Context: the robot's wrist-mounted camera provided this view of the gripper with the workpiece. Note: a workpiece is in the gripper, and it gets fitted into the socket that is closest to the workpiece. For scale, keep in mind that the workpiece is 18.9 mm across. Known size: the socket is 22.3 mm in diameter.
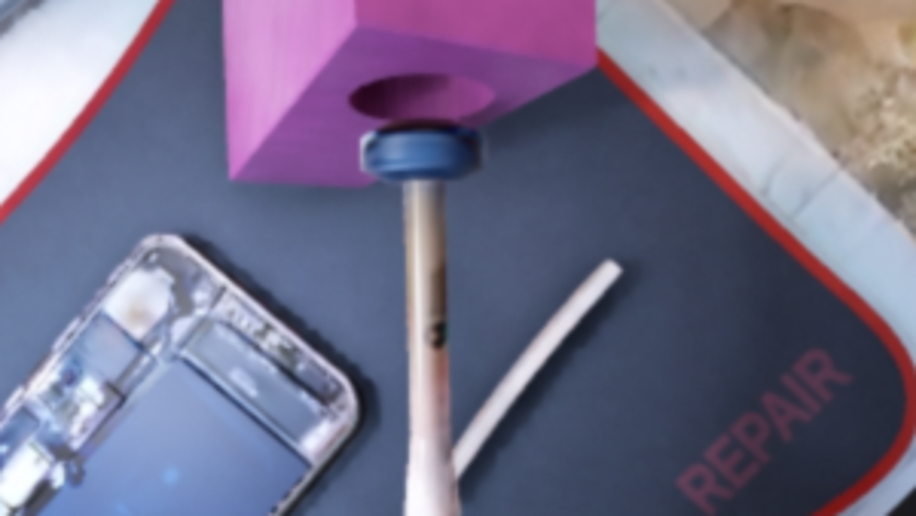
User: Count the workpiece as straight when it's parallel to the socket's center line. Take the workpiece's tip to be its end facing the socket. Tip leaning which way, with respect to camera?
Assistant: Toward the camera.
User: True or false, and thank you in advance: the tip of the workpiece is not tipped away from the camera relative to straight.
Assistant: True
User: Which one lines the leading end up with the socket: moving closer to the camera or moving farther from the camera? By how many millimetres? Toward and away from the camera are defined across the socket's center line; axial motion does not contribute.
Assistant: farther, 3.1 mm
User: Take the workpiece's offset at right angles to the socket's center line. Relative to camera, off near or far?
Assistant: Near
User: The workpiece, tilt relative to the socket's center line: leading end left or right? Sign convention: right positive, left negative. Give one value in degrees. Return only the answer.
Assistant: 1
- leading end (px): (422, 125)
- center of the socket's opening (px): (420, 100)
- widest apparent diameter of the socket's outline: 145 px
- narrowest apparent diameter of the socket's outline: 48 px
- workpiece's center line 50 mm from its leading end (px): (428, 448)
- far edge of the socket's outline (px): (421, 122)
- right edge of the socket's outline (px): (493, 98)
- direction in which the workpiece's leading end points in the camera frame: [-0.02, -0.99, -0.11]
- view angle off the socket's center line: 72°
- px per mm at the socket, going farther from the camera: 2.1
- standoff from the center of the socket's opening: 4.7 mm
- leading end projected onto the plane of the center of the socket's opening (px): (422, 93)
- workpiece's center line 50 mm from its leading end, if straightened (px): (433, 457)
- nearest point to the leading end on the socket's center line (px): (421, 131)
